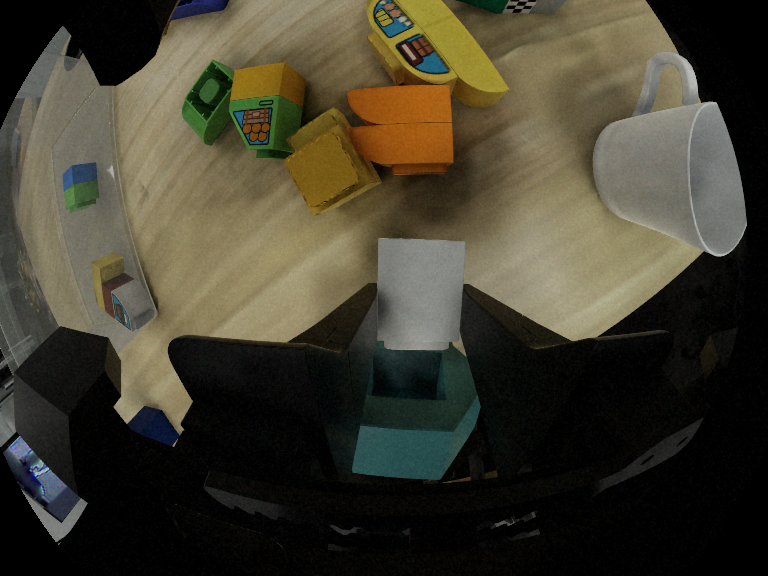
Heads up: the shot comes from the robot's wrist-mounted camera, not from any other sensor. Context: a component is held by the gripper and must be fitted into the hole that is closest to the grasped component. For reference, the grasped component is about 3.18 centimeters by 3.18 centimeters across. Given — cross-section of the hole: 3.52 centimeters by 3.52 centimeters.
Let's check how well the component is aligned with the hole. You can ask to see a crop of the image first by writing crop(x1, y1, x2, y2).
crop(240, 160, 520, 440)
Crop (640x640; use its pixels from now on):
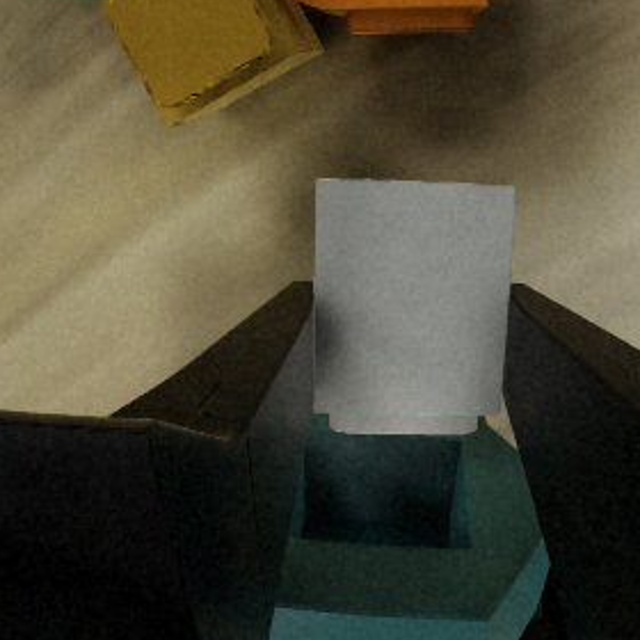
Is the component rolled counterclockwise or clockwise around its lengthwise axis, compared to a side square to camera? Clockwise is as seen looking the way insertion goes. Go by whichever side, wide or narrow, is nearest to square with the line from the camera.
Counterclockwise
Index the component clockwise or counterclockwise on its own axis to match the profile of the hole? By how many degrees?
5° clockwise
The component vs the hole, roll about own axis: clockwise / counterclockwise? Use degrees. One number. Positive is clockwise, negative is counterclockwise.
-5
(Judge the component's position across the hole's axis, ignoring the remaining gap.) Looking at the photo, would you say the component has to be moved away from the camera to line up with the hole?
No
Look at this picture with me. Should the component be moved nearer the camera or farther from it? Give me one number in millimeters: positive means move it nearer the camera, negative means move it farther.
+3.8 mm
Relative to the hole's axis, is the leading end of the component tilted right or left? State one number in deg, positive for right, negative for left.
1
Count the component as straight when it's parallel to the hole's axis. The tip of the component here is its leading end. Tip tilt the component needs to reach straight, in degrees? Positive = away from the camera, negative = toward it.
+11°
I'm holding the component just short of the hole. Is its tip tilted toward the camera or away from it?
Toward the camera.
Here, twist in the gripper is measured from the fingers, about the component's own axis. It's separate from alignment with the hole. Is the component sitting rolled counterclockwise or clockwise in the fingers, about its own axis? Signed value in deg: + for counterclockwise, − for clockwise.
-1
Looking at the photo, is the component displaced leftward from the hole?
No
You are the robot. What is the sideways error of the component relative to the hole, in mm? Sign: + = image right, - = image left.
+3.2 mm
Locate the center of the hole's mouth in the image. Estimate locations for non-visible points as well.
[378, 484]
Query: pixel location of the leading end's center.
[399, 408]
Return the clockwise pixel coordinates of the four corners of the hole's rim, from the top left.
[304, 431], [461, 440], [470, 549], [274, 536]
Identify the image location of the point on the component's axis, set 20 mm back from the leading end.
[404, 306]
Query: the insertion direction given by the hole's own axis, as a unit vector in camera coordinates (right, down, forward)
[-0.01, 0.93, 0.37]
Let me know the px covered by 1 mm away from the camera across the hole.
3.1
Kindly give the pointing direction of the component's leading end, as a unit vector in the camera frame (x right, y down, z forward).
[-0.02, 0.98, 0.18]
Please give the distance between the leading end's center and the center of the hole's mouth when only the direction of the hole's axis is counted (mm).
15.9
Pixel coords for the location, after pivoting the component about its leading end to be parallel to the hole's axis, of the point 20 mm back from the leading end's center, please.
[405, 313]
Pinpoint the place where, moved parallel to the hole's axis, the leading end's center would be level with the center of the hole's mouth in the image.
[394, 474]
